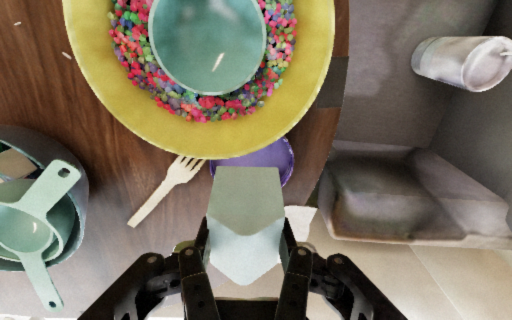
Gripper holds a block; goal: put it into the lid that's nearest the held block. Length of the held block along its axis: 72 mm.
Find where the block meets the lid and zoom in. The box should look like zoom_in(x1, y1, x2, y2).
zoom_in(120, 60, 340, 280)
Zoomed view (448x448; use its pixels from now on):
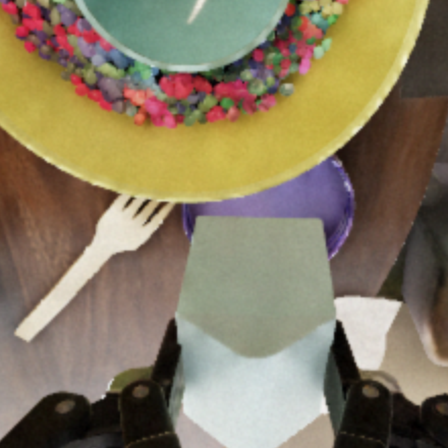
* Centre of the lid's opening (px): [268, 214]
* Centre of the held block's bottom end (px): [257, 264]
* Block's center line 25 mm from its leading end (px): [256, 306]
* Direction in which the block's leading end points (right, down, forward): [-0.02, -0.54, 0.84]
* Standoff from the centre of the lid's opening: 57.9 mm
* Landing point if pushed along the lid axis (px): [257, 200]
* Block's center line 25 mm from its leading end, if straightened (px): [258, 303]
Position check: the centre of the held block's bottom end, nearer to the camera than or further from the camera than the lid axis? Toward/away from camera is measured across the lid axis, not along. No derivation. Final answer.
Nearer
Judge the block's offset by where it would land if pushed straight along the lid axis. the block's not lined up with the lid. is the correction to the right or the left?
to the right
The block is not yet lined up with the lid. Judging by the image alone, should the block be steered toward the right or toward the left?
Toward the right
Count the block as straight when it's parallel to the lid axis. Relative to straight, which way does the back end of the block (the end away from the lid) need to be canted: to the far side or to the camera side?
Camera side
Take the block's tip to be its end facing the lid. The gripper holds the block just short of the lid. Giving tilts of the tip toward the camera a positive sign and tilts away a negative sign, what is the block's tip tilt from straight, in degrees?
+3.8°
